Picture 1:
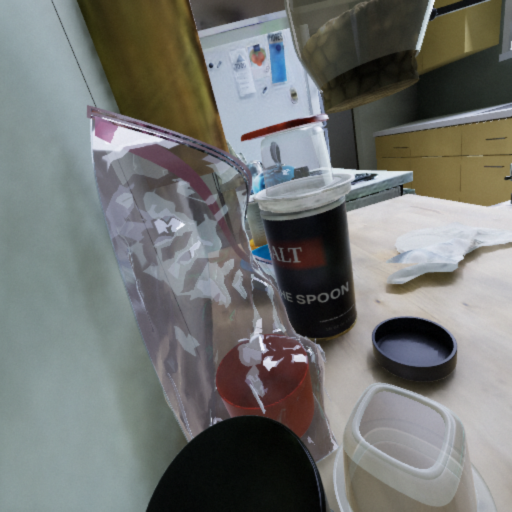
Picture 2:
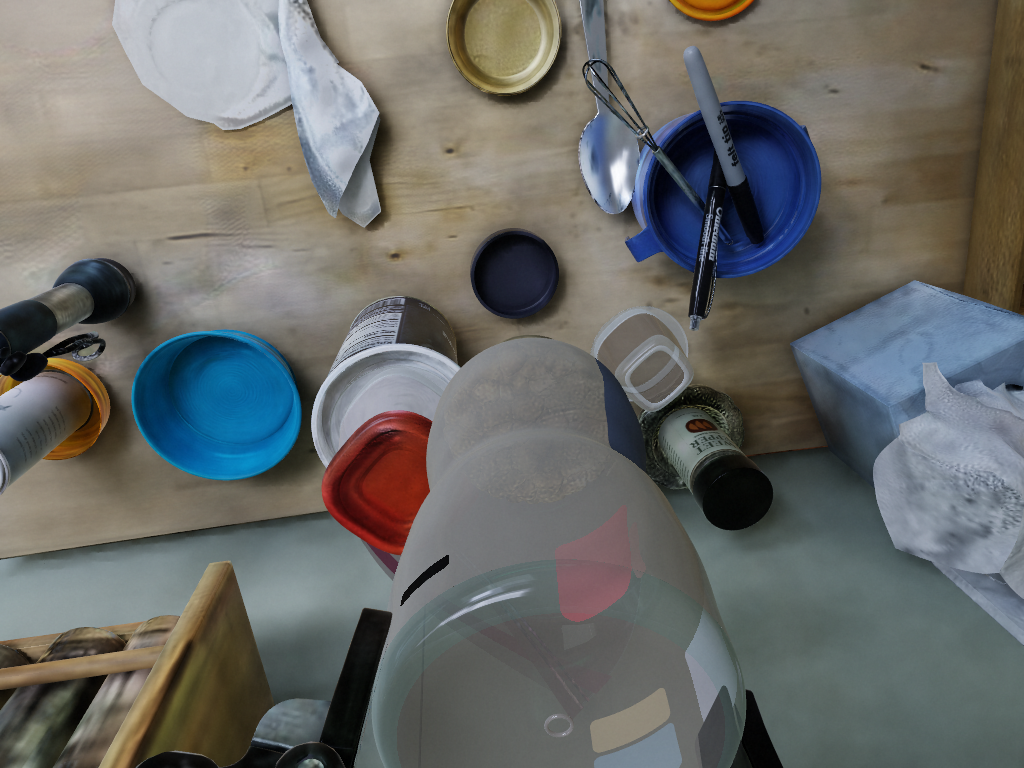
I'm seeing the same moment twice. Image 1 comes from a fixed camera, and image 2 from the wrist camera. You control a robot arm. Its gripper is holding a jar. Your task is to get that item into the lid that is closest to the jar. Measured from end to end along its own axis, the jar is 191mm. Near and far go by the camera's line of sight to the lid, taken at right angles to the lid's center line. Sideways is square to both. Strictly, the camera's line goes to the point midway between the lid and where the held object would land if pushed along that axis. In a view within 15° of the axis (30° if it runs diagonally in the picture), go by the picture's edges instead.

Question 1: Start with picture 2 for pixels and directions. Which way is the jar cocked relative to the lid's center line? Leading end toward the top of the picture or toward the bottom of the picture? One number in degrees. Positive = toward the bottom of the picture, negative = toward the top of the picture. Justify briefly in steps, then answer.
Leading end at (529, 392)
50 mm back along its center line: (533, 441)
If it were straight, that would be at (544, 438)
The difference has a component of 2.8 px toward the bottom of the picture
At about 2.27 px/mm, that's 2.8 / 2.27 = 1.2 mm
Its back end leans asin(1.2 / 50) = 1° that way, so its leading end points toward the top of the picture
Answer: -1
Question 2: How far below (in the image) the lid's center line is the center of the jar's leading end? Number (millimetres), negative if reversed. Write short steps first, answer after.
Leading end at (529, 392), lid at (515, 275)
Gap along the axis ≈ 194.8 mm
Pushed straight in, it lands at (497, 294)
Its miss has a component of 18.5 px toward the bottom of the picture
Scale that way ≈ 1.35 px/mm
Offset = 18.5 / 1.35 = 13.7 mm
Answer: +13.7
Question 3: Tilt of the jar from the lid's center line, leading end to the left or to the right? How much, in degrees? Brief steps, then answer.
Leading end at (529, 392)
50 mm back along its center line: (533, 441)
If it were straight, that would be at (544, 438)
The difference has a component of 11.0 px to the left
At about 2.49 px/mm, that's 11.0 / 2.49 = 4.4 mm
Its back end leans asin(4.4 / 50) = 5° that way, so its leading end points to the right
Answer: Right, 5°
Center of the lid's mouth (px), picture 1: (411, 338)
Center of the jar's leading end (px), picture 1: (369, 98)
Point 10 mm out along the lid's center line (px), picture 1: (411, 329)
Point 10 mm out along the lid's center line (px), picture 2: (516, 278)
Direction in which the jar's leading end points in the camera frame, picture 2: [-0.01, -0.38, 0.93]
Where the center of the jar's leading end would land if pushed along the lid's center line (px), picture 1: (388, 333)
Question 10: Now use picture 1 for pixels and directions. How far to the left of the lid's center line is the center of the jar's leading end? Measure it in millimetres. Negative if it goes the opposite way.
+18.1
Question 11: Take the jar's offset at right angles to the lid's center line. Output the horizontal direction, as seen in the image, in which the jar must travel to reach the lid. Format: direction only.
right
